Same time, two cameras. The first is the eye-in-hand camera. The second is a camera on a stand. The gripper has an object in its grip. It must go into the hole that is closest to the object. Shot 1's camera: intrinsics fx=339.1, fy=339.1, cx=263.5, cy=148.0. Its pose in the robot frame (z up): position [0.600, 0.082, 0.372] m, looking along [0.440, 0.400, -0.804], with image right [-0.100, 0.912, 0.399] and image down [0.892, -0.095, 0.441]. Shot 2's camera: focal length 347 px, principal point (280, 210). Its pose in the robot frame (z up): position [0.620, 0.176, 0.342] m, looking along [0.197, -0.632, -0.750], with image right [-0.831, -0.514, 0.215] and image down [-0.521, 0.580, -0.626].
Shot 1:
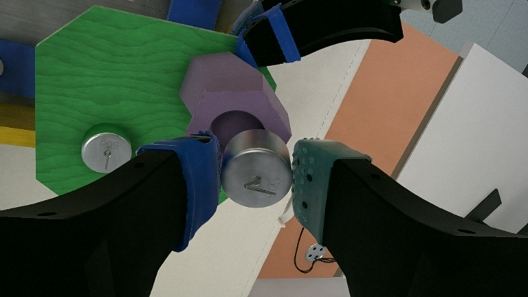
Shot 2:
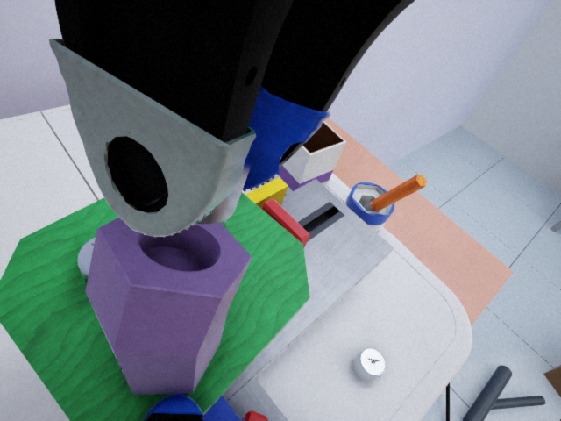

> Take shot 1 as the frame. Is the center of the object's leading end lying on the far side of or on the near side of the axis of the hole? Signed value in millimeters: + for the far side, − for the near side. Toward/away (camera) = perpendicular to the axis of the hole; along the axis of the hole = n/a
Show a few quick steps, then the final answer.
Shot 1: leading end at (256, 157), hole at (237, 137)
Shot 2: leading end at (189, 197), hole at (181, 242)
Let g be the gap along the axis, d the offset away from shot 1's camera, and s the offset to the right in shot 1
s ≈ 8.4 mm
In shot 1 it looks 6.4 mm out along the axis: 0.44 g + 0.9 d - 0.06 s = 6.4
In shot 2 it looks 11.7 mm out along the axis: 0.8 g + 0.28 d - 0.52 s = 11.7
Solving: g = 21.0 mm, d = -2.6 mm
So: -2.6
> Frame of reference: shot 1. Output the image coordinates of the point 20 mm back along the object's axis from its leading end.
(256, 189)
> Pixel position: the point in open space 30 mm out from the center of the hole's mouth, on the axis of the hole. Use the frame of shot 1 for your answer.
(231, 175)
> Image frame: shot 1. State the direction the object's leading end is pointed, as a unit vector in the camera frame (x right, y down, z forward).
[-0.02, -0.49, 0.87]
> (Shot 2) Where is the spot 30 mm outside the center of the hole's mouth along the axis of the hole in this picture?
(209, 157)
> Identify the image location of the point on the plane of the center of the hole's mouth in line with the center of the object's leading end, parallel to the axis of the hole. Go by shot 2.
(169, 258)
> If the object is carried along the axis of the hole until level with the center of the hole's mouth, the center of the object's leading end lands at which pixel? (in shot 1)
(257, 133)
